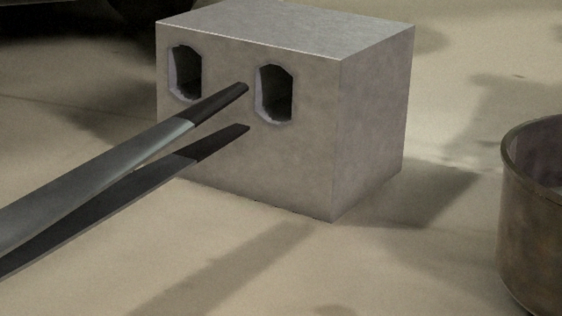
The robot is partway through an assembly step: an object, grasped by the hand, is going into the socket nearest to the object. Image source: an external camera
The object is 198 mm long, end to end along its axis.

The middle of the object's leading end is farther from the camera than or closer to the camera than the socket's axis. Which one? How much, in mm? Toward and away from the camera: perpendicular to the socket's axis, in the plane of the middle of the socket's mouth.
farther, 3 mm
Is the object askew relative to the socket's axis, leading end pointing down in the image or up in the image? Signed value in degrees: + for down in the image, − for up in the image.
-3
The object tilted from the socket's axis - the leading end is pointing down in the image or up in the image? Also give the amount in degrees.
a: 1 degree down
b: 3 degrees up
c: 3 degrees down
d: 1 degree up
b
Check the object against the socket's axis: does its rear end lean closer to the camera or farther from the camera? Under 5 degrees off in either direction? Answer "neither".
neither
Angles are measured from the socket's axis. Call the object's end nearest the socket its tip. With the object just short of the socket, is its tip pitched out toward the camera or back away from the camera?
Out toward the camera
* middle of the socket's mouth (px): [273, 94]
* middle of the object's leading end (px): [242, 106]
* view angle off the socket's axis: 36 degrees
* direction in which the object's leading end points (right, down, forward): [0.53, -0.37, 0.77]
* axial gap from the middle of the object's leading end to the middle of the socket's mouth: 14 mm
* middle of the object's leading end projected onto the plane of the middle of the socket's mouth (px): [266, 95]
